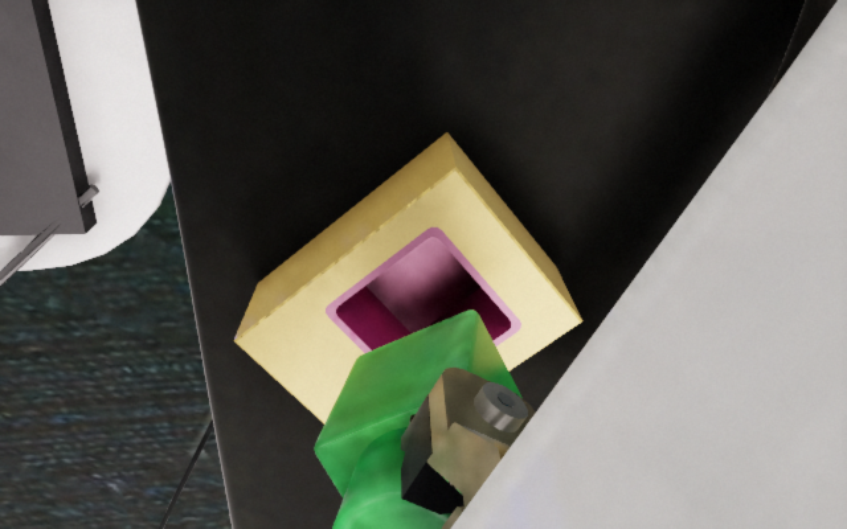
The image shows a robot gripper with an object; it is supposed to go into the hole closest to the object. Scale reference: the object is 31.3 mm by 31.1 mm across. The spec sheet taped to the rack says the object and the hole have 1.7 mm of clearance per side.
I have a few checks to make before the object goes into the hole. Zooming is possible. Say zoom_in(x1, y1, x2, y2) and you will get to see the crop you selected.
zoom_in(260, 39, 750, 529)
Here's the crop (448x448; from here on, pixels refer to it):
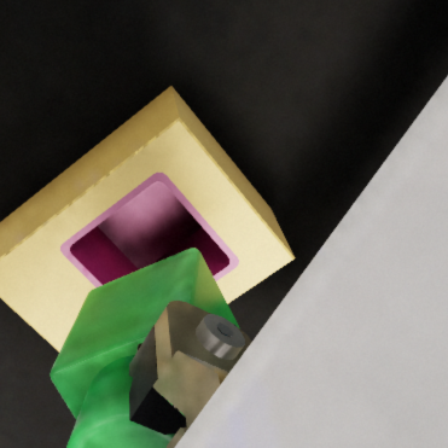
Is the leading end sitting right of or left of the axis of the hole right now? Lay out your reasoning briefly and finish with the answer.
Leading end at (168, 319), hole at (150, 255)
Gap along the axis ≈ 30.4 mm
Pushed straight in, it lands at (163, 259)
Its miss has a component of 12.1 px right
Scale that way ≈ 3.42 px/mm
Offset = 12.1 / 3.42 = 3.5 mm
Answer: Right
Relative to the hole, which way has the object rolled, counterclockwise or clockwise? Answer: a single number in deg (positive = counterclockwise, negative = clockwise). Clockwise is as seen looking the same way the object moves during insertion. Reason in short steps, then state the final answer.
Across its leading end, its midline runs from (115, 340) to (225, 297)
Matched to the hole, that would run from (121, 350) to (219, 287)
So it's rolled about 11° clockwise
Answer: -11
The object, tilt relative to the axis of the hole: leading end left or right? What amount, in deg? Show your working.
Leading end at (168, 319)
30 mm back along its center line: (153, 391)
If it were straight, that would be at (177, 403)
The difference has a component of 22.6 px left
At about 4.85 px/mm, that's 22.6 / 4.85 = 4.7 mm
Its tail end leans asin(4.7 / 30) = 9° that way, so its leading end points right
Answer: Right, 9°
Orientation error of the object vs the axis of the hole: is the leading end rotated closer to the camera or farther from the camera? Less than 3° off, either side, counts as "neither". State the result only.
Farther
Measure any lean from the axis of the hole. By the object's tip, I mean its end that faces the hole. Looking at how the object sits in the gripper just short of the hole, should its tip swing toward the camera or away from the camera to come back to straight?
Its tip should swing 6° toward the camera.
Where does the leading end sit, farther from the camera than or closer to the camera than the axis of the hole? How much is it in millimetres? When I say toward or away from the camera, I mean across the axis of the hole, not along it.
Farther, 1.8 mm
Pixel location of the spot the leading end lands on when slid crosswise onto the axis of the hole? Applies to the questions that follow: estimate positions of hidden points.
(154, 314)
